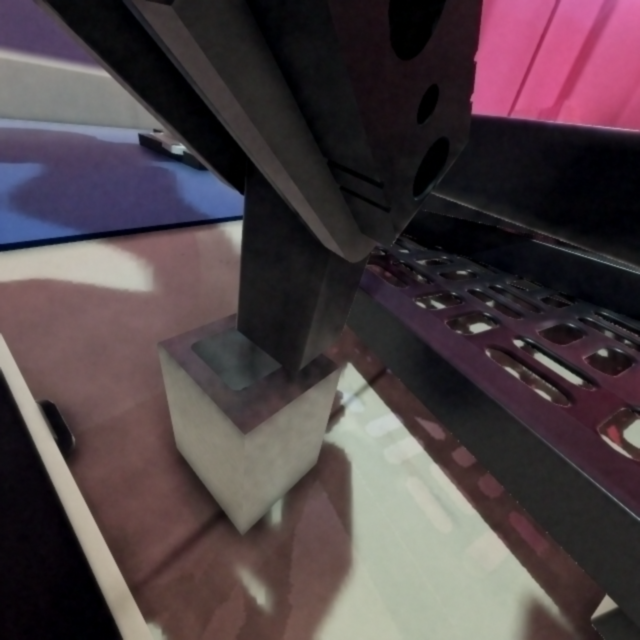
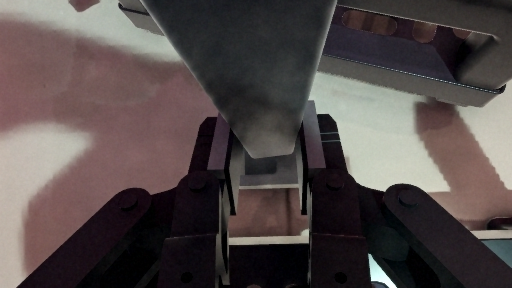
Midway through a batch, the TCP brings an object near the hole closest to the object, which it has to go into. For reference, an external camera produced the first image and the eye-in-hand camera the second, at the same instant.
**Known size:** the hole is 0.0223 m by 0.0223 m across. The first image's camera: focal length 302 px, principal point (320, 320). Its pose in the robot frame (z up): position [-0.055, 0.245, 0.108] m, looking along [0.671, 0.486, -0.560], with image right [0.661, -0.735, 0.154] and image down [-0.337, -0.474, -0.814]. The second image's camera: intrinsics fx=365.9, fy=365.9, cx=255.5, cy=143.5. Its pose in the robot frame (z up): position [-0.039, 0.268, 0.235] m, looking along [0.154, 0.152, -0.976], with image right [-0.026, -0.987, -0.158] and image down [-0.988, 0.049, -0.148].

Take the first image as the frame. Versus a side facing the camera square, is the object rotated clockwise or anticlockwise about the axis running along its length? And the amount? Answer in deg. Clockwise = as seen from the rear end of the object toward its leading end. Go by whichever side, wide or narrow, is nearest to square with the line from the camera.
34 degrees clockwise

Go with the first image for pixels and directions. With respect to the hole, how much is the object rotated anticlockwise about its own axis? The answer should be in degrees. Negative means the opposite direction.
5

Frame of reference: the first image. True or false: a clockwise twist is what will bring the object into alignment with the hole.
True

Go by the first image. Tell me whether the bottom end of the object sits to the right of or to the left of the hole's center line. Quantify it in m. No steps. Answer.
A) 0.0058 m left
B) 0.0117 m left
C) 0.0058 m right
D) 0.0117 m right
D

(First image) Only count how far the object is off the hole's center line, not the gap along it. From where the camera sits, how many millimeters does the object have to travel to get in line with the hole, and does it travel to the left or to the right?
11.7 mm, to the left

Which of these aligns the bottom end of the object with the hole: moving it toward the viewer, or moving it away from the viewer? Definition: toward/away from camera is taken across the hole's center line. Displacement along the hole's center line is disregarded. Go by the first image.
Away

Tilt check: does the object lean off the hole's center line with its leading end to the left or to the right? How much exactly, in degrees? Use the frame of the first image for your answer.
3 degrees left

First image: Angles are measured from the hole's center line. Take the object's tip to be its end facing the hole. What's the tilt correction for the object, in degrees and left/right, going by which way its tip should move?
3° right

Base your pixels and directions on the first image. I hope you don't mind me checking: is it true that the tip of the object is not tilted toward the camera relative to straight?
Yes
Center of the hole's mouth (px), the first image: (245, 350)
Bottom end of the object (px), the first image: (290, 331)
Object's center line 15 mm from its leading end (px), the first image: (300, 284)
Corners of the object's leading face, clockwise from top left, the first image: (231, 327), (287, 298), (343, 335), (293, 375)
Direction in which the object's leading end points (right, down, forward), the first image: [-0.22, 0.76, 0.61]
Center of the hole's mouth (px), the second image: (254, 153)
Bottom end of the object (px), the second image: (269, 135)
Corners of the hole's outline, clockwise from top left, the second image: (233, 133), (275, 130), (276, 173), (233, 175)
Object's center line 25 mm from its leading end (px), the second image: (268, 125)
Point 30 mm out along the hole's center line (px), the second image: (243, 144)
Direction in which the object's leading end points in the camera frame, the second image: [0.06, 0.14, 0.99]
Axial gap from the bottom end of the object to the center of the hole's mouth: 0.0089 m
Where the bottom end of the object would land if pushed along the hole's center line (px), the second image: (271, 138)
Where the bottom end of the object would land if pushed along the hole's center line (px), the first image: (287, 356)

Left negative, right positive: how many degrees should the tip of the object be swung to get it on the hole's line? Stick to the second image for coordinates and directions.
5°
